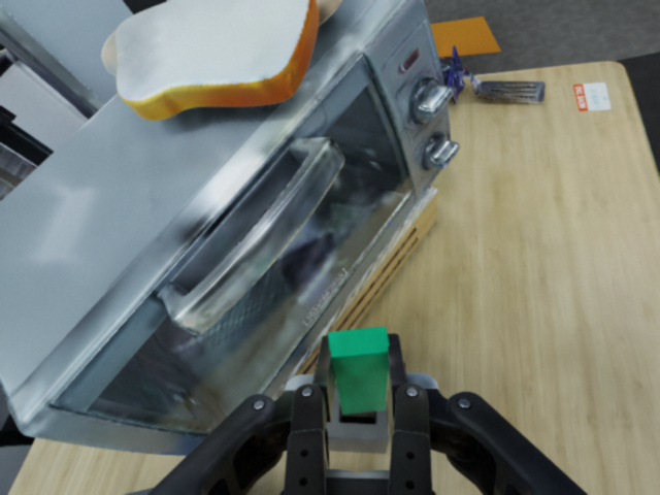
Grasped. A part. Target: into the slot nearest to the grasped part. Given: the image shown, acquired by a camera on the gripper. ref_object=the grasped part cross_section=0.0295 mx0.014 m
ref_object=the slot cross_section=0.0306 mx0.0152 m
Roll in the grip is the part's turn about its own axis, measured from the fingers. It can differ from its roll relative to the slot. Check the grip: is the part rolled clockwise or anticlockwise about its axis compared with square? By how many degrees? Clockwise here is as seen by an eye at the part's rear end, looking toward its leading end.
Anticlockwise, 6°

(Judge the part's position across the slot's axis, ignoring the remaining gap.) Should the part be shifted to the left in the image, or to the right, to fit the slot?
It should be shifted to the left.

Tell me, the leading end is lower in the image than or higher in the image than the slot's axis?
Lower

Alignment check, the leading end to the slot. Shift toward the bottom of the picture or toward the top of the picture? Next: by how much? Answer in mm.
Up, 7 mm

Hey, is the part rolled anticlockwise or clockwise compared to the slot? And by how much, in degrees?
Anticlockwise, 7°

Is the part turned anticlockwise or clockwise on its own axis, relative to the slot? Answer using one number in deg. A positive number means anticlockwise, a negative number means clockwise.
+7

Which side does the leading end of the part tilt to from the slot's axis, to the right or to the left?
Right

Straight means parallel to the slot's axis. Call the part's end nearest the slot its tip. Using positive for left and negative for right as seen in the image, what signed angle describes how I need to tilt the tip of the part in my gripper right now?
2°
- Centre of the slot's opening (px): [357, 413]
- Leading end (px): [362, 401]
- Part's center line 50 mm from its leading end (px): [360, 373]
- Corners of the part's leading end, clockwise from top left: [340, 393], [382, 389], [385, 410], [342, 415]
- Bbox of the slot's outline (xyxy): [338, 402, 377, 424]
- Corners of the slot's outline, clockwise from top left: [339, 402], [376, 404], [377, 424], [338, 422]
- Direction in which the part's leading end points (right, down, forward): [0.09, 0.67, 0.74]
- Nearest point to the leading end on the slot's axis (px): [357, 392]
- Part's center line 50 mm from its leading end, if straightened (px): [363, 374]
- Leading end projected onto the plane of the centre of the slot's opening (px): [362, 422]
